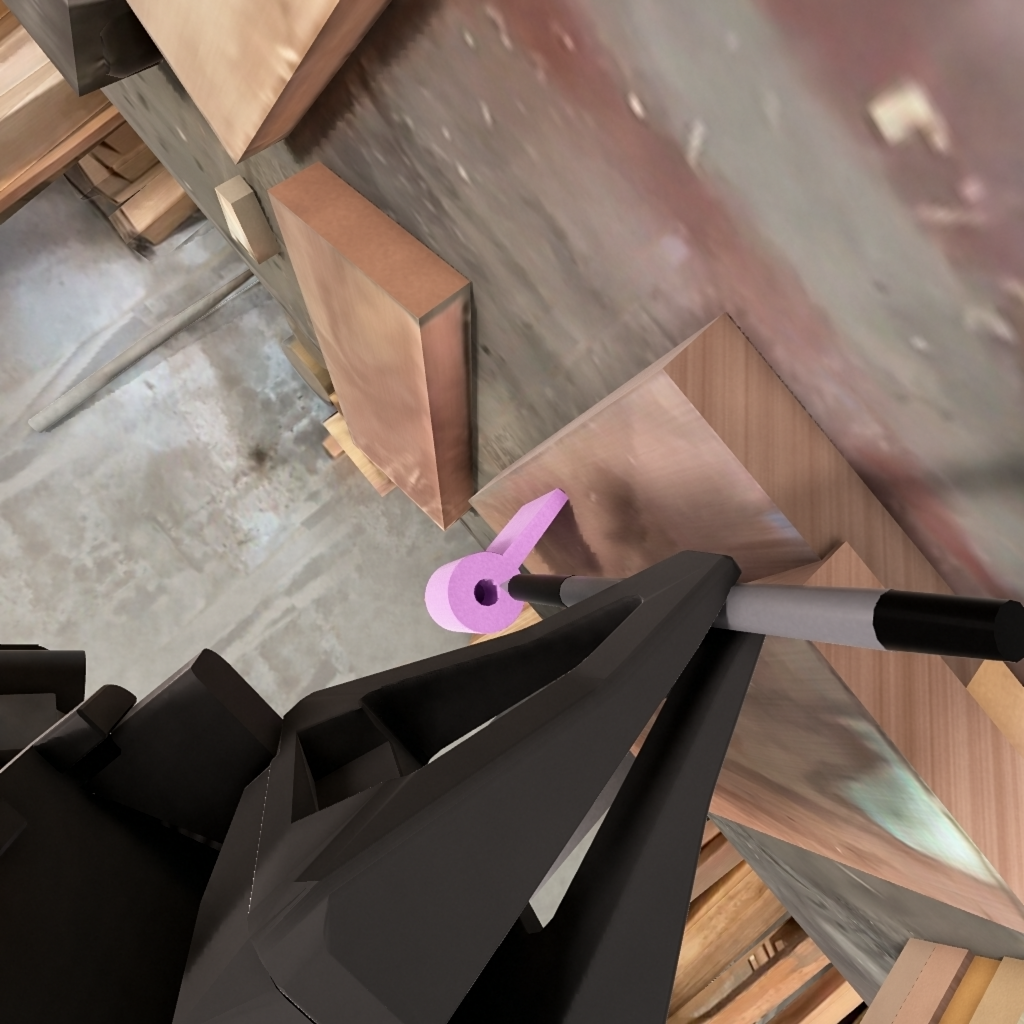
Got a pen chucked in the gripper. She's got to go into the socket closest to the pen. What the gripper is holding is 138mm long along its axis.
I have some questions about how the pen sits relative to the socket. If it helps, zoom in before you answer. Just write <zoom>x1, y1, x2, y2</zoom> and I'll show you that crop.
<zoom>440, 540, 540, 640</zoom>
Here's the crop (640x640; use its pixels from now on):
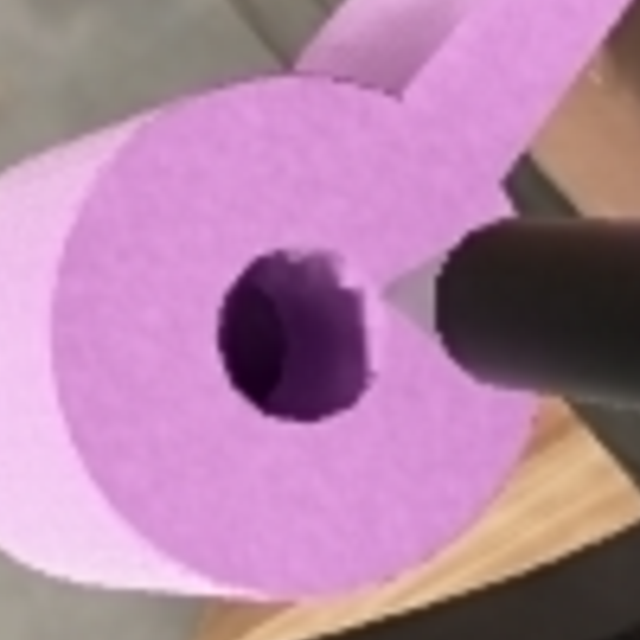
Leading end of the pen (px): (390, 292)
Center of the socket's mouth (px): (302, 333)
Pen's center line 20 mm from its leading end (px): (571, 309)
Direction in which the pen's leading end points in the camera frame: [-0.39, 0.07, 0.92]
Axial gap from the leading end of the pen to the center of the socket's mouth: 19.1 mm
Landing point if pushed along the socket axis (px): (282, 310)

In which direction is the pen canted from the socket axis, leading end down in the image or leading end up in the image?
Up

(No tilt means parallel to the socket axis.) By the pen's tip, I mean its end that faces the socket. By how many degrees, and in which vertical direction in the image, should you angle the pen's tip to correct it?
5° down

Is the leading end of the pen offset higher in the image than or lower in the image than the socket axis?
Higher

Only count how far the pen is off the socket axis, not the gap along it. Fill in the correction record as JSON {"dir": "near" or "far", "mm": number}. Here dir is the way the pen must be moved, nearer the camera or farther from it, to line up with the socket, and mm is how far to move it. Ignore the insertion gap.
{"dir": "far", "mm": 0.9}

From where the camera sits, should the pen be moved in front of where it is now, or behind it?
behind

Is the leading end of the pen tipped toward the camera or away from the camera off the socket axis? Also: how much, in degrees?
Toward, 5 deg

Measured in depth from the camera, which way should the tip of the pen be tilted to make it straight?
Away from the camera
